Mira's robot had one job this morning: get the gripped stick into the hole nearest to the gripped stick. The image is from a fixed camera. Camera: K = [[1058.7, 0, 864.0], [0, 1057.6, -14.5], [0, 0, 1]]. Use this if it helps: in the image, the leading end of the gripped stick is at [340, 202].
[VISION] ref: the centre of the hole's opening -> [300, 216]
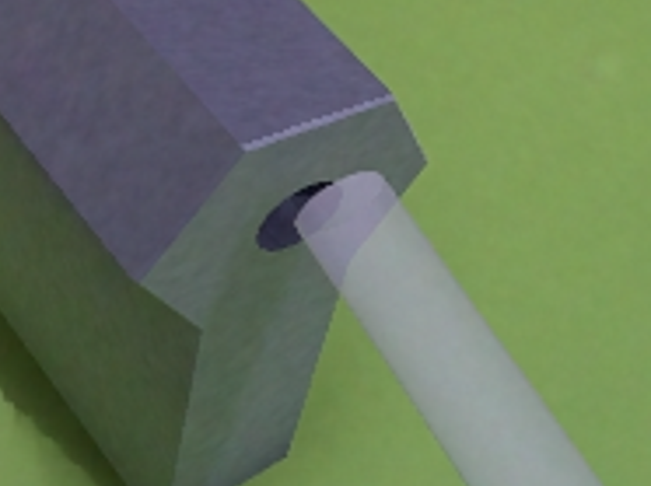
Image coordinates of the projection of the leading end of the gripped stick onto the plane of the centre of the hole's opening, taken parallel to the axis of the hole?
[299, 158]

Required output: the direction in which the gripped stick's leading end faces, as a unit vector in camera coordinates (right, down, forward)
[-0.67, -0.68, 0.31]

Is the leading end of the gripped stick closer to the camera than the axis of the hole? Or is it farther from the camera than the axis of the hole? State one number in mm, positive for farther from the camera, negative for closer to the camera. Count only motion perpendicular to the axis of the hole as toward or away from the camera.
-8

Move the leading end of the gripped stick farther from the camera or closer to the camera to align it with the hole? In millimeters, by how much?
8 mm farther

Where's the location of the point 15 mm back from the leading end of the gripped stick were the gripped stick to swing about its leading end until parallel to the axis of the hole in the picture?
[454, 328]

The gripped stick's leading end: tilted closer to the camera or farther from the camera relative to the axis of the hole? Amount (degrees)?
3° closer

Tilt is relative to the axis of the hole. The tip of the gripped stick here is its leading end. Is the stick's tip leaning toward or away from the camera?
It's leaning toward the camera.

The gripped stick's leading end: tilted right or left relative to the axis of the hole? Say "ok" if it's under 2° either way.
Right

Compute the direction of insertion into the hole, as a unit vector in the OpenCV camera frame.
[-0.75, -0.59, 0.30]

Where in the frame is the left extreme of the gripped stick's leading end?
[297, 230]
